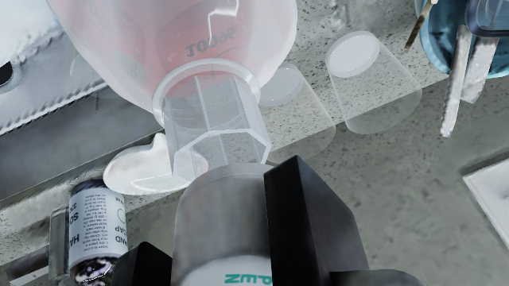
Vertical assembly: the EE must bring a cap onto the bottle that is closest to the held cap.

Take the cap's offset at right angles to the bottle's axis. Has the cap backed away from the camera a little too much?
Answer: No

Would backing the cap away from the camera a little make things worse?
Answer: No

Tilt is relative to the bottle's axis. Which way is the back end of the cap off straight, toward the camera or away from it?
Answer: Toward the camera, by 20°.

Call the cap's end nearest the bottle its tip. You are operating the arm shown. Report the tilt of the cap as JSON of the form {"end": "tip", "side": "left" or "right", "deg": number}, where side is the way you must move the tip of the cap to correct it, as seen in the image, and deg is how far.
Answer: {"end": "tip", "side": "left", "deg": 11}

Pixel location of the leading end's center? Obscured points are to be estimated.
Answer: (247, 217)

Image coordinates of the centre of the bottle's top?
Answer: (222, 161)

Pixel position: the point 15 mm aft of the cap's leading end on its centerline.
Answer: (247, 269)

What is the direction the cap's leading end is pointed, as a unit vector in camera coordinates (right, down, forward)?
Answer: [-0.01, -0.57, 0.82]

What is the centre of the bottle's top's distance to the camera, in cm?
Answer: 11.4 cm

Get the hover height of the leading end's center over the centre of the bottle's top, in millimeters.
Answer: 20.3 mm

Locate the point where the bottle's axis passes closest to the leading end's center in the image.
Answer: (239, 228)

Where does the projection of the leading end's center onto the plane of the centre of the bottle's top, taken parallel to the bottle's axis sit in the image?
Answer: (229, 149)
